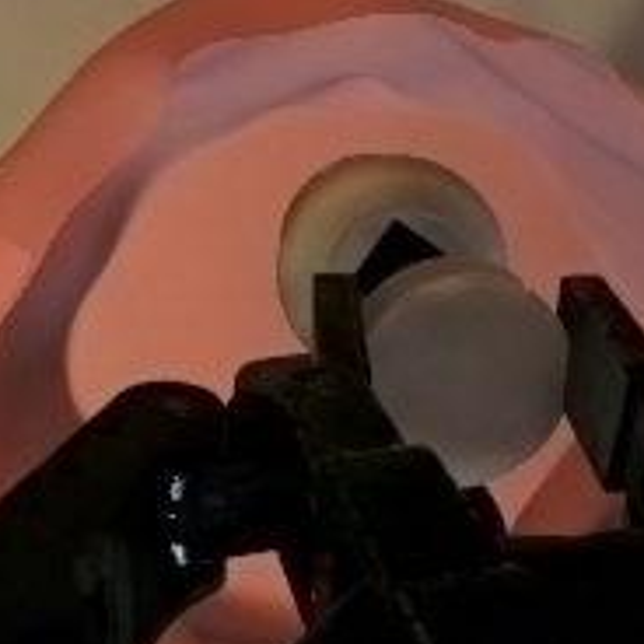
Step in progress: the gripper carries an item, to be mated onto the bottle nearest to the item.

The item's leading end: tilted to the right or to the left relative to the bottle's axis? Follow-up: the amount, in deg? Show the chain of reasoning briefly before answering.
Leading end at [447, 361]
10 mm back along its center line: [461, 382]
If it were straight, that would be at [456, 374]
The difference has a component of 4.9 px to the right
At about 5.86 px/mm, that's 4.9 / 5.86 = 0.8 mm
Its rear end leans asin(0.8 / 10) = 5° that way, so its leading end points to the left
Answer: 5° left

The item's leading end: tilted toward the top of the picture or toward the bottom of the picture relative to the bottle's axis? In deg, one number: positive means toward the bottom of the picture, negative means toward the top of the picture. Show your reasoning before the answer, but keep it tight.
Leading end at [447, 361]
10 mm back along its center line: [461, 382]
If it were straight, that would be at [456, 374]
The difference has a component of 9.2 px toward the bottom of the picture
At about 5.78 px/mm, that's 9.2 / 5.78 = 1.6 mm
Its rear end leans asin(1.6 / 10) = 9° that way, so its leading end points toward the top of the picture
Answer: -9

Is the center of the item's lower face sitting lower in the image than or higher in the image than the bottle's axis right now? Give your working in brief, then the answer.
Leading end at [447, 361], bottle at [406, 286]
Gap along the axis ≈ 34.1 mm
Pushed straight on, it lands at [422, 327]
Its miss has a component of 40.8 px toward the bottom of the picture
Scale that way ≈ 4.68 px/mm
Offset = 40.8 / 4.68 = 8.7 mm
Answer: lower
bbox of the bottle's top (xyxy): [334, 214, 477, 357]
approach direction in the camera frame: [0.02, -0.01, 1.00]
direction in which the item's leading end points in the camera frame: [-0.06, -0.17, 0.98]
